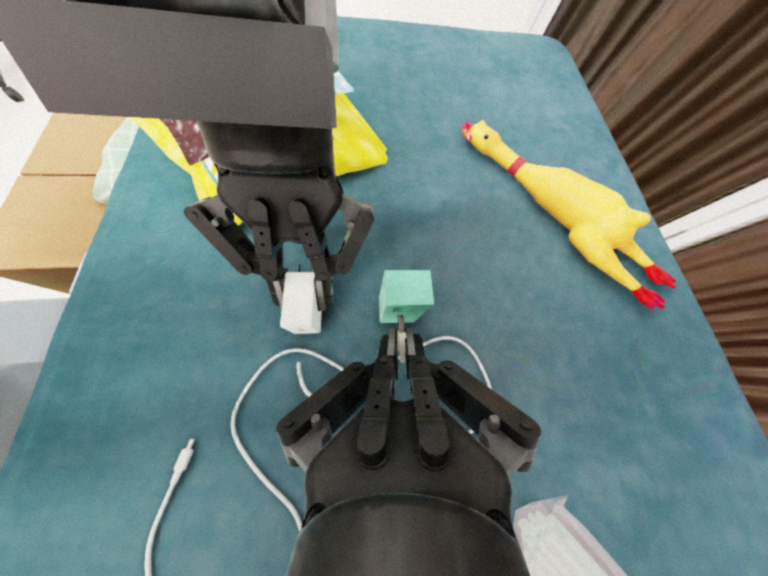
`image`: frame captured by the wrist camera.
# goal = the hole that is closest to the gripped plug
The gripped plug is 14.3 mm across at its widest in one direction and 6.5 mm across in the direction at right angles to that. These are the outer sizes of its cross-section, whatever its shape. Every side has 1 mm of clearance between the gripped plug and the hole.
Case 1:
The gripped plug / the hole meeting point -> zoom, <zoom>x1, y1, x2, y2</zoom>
<zoom>370, 290, 470, 390</zoom>
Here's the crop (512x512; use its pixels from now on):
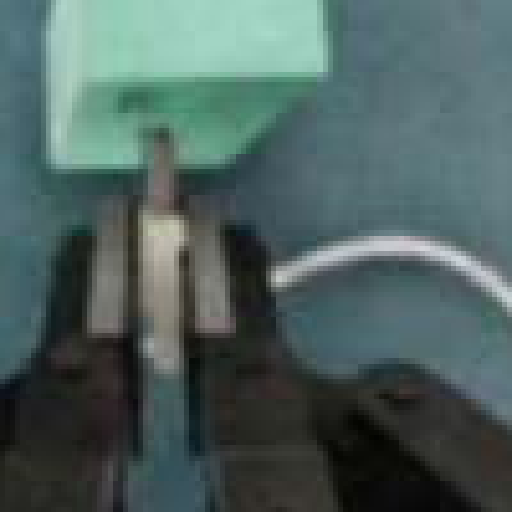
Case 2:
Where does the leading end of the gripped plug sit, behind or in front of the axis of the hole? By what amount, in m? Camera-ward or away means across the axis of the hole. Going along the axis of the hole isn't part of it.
Can't tell exactly from this view: probably between 0.0090 m in front and 0.0060 m behind. A closer look or another angle would help.
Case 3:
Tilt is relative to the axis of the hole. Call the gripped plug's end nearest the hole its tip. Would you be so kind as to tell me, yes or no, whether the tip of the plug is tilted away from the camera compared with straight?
No
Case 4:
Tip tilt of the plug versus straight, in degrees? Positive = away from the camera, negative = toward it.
-20°
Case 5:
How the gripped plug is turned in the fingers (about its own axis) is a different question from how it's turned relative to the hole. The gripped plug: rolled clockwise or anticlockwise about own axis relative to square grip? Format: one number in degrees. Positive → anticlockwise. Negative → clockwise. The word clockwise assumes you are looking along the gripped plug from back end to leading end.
-6
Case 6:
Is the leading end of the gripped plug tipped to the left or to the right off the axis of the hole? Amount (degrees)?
right, 1 degree
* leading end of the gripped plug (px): x=156, y=134
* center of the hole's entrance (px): x=144, y=99
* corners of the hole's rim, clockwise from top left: x=123, y=87, x=178, y=86, x=162, y=110, x=112, y=111
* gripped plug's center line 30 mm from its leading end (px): x=165, y=324
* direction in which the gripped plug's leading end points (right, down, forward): [-0.04, -1.00, -0.03]
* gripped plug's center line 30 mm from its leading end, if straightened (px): x=169, y=334
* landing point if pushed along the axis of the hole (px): x=154, y=95
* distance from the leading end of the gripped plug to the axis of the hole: 0.0028 m
